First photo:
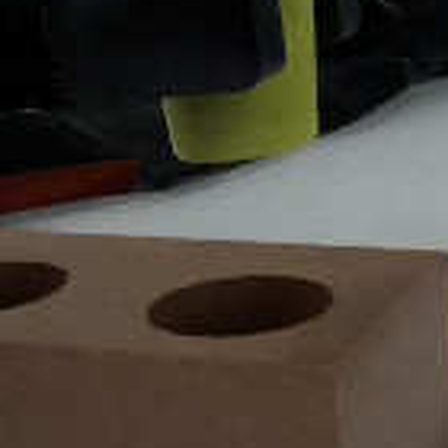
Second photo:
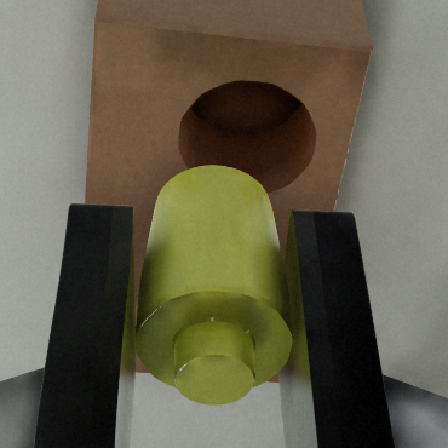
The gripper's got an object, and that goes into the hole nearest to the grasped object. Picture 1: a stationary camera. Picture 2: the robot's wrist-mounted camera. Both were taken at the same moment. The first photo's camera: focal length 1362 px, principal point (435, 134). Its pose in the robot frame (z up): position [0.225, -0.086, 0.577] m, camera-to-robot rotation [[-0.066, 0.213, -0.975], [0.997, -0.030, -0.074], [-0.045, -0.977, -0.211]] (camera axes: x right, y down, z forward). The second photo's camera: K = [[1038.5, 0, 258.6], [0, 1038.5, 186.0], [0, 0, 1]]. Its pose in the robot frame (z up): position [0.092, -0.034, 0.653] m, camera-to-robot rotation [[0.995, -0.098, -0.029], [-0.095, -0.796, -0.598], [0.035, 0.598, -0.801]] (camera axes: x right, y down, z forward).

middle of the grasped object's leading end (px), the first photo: (246, 146)
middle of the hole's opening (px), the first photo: (240, 304)
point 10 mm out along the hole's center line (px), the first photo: (233, 215)
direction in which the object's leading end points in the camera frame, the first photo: [0.10, 0.97, 0.21]
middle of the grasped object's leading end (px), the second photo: (212, 208)
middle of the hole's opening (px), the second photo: (247, 140)
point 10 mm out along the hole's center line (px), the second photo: (249, 181)
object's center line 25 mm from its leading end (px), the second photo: (214, 353)
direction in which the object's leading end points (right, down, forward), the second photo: [-0.04, -0.64, 0.77]
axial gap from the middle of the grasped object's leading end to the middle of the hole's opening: 16.4 mm
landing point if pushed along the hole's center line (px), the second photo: (213, 139)
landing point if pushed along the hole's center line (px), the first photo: (257, 289)

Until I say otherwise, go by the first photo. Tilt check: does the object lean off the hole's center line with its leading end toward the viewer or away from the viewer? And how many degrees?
toward, 1 degree

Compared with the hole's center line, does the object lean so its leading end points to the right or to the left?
right

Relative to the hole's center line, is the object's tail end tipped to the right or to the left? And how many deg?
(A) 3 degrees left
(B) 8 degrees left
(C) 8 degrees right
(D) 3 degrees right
A

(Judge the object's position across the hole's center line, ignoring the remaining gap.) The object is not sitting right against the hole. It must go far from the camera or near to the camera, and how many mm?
Near to the camera, by 4.5 mm.

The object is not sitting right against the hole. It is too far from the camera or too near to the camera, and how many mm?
Too far from the camera, by 4.5 mm.
